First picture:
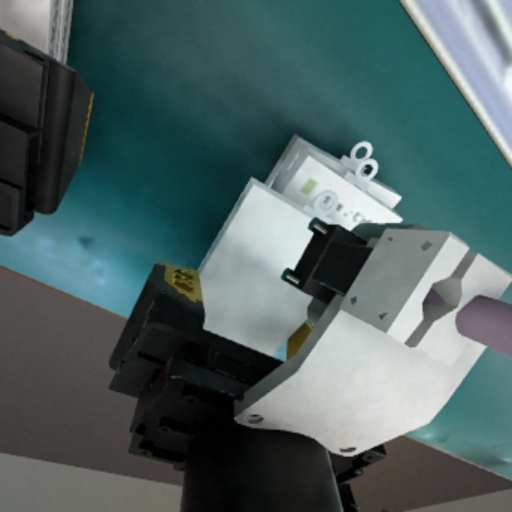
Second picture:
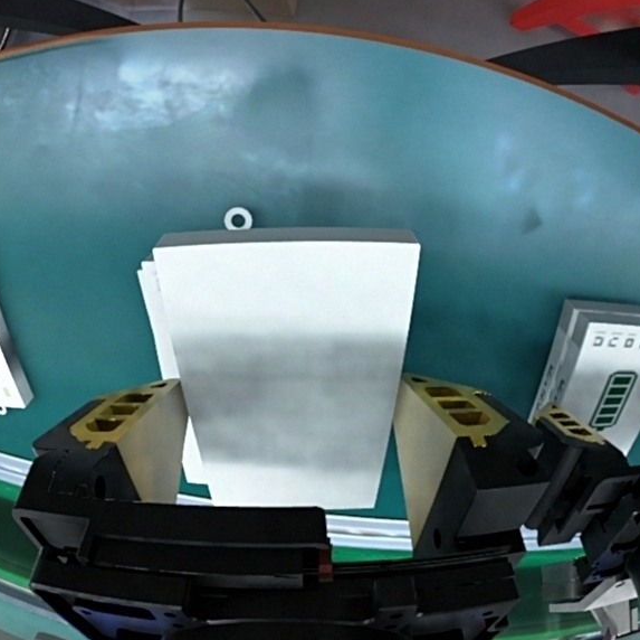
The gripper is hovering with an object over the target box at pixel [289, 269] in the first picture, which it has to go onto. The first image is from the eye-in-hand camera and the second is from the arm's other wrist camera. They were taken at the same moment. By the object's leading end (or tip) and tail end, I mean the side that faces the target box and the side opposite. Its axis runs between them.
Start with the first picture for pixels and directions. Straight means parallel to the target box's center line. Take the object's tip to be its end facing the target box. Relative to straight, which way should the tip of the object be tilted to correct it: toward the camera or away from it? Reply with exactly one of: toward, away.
toward

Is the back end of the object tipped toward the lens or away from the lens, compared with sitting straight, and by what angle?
Toward the lens, 6°

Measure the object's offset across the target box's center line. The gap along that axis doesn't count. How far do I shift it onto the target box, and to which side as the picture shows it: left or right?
31.3 mm to the right
